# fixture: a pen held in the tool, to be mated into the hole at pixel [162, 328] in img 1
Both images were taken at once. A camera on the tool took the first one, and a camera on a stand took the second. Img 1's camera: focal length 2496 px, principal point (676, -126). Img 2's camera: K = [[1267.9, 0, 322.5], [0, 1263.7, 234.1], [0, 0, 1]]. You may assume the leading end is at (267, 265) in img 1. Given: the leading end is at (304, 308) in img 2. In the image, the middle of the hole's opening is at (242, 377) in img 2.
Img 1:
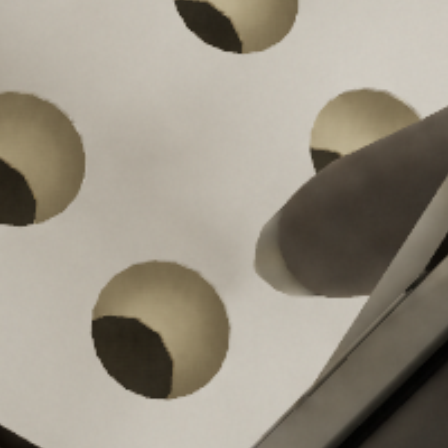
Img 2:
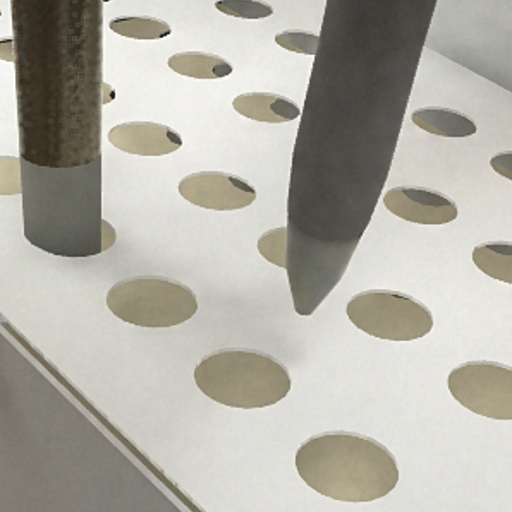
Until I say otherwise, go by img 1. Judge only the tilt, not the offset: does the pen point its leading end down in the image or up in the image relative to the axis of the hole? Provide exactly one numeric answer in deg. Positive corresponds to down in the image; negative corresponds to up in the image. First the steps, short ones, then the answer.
Leading end at (267, 265)
20 mm back along its center line: (361, 225)
If it were straight, that would be at (348, 191)
The difference has a component of 30.8 px down in the image
At about 12.64 px/mm, that's 30.8 / 12.64 = 2.4 mm
Its back end leans asin(2.4 / 20) = 7° that way, so its leading end points up in the image
Answer: -7
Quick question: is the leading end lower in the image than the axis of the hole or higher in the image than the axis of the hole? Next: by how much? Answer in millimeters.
higher, 3.8 mm
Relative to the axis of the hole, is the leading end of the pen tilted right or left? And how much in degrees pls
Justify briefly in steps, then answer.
Leading end at (267, 265)
20 mm back along its center line: (361, 225)
If it were straight, that would be at (348, 191)
The difference has a component of 16.1 px right
At about 12.7 px/mm, that's 16.1 / 12.7 = 1.3 mm
Its back end leans asin(1.3 / 20) = 4° that way, so its leading end points left
Answer: left, 4°
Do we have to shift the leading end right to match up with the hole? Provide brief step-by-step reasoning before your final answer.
Leading end at (267, 265), hole at (162, 328)
Gap along the axis ≈ 8.8 mm
Pushed straight in, it lands at (235, 294)
Its miss has a component of 70.1 px right
Scale that way ≈ 11.67 px/mm
Offset = 70.1 / 11.67 = 6.0 mm
Answer: no
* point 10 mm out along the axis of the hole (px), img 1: (196, 296)
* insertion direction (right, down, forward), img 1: [-0.44, 0.40, 0.80]
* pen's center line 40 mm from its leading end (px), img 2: (376, 21)
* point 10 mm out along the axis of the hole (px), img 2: (252, 310)
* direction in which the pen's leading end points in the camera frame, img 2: [-0.19, 0.77, 0.61]
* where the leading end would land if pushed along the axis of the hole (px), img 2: (294, 366)
